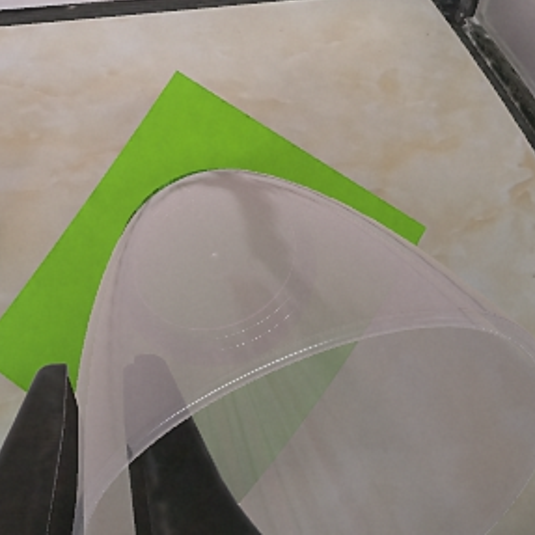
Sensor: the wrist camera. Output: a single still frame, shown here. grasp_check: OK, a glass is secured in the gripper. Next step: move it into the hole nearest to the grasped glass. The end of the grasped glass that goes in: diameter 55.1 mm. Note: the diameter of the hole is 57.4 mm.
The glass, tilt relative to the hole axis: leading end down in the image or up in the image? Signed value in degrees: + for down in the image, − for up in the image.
-27
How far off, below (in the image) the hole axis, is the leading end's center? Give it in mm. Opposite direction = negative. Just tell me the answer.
-3.9
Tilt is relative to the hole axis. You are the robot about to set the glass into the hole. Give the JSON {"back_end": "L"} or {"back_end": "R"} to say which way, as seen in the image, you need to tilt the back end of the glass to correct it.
{"back_end": "L"}
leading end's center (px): [215, 260]
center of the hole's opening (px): [216, 268]
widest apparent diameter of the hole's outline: 204 px
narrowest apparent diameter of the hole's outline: 195 px
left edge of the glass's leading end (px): [113, 270]
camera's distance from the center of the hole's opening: 19.2 cm
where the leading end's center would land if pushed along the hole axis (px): [207, 255]
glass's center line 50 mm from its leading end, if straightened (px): [238, 274]
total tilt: 28 deg
